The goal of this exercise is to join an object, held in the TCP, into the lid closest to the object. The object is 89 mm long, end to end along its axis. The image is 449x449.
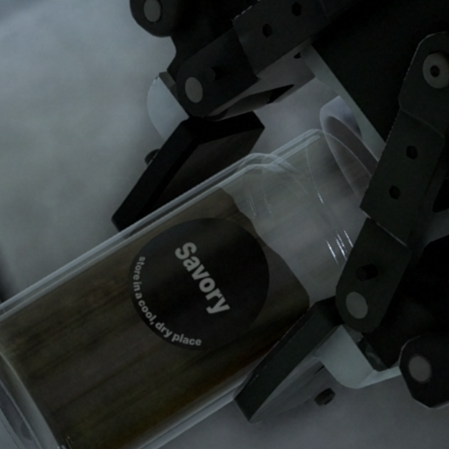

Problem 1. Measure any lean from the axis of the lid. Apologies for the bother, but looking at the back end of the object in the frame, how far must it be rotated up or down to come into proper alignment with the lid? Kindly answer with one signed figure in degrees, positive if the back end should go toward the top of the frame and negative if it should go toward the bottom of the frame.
-1.7°
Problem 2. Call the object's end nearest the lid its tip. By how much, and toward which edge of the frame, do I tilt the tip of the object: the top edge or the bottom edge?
1.7° toward the top edge
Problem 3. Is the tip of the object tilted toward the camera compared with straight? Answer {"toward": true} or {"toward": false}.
{"toward": false}
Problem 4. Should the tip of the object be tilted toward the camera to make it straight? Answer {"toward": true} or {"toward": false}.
{"toward": true}
